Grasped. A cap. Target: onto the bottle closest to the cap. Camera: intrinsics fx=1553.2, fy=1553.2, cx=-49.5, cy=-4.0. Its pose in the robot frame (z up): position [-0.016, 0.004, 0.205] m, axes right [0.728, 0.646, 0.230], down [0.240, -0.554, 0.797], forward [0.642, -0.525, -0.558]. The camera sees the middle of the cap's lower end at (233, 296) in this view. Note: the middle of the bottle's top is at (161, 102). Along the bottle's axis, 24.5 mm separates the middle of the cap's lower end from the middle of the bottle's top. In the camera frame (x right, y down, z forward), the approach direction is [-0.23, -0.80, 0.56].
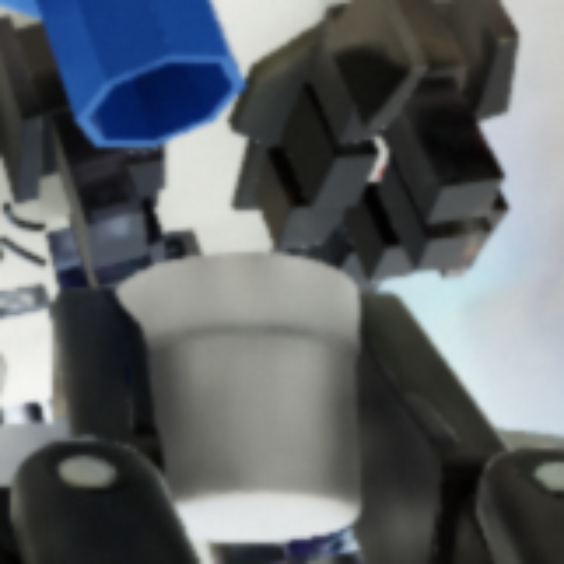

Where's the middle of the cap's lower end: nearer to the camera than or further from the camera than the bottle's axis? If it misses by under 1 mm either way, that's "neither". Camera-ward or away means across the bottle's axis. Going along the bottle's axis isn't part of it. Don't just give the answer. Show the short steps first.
Leading end at (233, 296), bottle at (161, 102)
Gap along the axis ≈ 24.5 mm
Pushed straight on, it lands at (162, 102)
Its miss has a component of 0.6 px further from the camera
Scale that way ≈ 4.12 px/mm
Offset = 0.6 / 4.12 = 0.1 mm
=> neither
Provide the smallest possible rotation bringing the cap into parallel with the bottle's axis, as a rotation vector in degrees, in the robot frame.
[-12, 9, 0]
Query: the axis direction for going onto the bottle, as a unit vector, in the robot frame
[0.00, 0.00, -1.00]
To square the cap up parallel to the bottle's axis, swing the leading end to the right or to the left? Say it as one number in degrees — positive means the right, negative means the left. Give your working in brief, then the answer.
Leading end at (233, 296)
20 mm back along its center line: (247, 489)
If it were straight, that would be at (301, 480)
The difference has a component of 53.3 px to the left
At about 10.2 px/mm, that's 53.3 / 10.2 = 5.2 mm
Its tail end leans asin(5.2 / 20) = 15° that way, so its leading end points to the right
=> -15
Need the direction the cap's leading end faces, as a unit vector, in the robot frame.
[0.15, 0.22, -0.97]
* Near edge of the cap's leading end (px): (217, 251)
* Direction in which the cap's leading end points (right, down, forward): [0.03, -0.85, 0.52]
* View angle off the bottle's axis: 62°
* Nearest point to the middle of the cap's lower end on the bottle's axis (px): (232, 296)
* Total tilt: 15°
